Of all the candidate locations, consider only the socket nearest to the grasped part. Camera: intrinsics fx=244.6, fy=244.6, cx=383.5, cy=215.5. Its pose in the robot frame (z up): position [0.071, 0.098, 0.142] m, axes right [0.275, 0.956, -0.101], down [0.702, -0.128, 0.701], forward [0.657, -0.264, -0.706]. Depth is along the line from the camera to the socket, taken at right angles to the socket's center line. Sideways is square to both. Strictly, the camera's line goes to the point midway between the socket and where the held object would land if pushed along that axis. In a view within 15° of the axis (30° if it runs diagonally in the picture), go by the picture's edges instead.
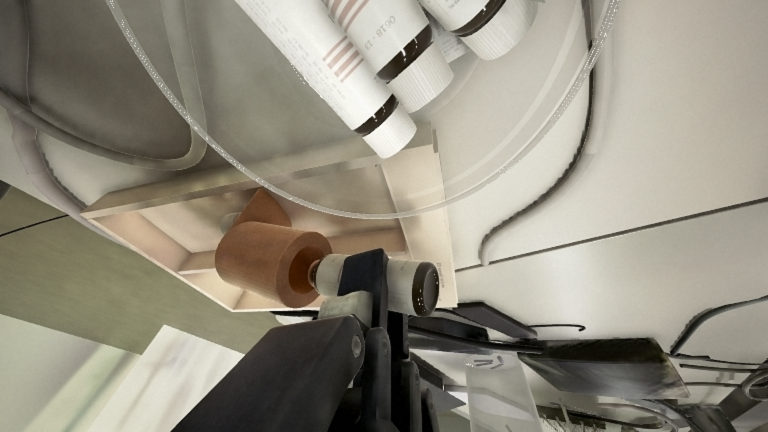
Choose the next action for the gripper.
Swing the grasped part's tail end 5° down in the image and 6° away from the camera, pivoting on its leading end. Then slide it straight in.

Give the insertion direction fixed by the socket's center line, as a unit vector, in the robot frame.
[0.00, -0.95, -0.31]

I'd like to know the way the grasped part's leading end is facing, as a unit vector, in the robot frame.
[0.13, -0.95, -0.27]

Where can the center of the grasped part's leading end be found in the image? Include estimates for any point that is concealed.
[318, 273]

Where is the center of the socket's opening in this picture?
[308, 269]

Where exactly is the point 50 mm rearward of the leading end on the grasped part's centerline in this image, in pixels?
[392, 283]

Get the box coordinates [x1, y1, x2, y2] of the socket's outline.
[288, 245, 325, 294]

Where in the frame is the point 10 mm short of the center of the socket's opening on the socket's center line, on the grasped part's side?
[320, 272]

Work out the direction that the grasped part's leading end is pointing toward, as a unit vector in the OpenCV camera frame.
[-0.85, 0.02, 0.53]

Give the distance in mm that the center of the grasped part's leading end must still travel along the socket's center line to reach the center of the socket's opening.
8 mm

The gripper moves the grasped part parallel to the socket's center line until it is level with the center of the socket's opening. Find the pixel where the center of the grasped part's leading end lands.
[309, 270]
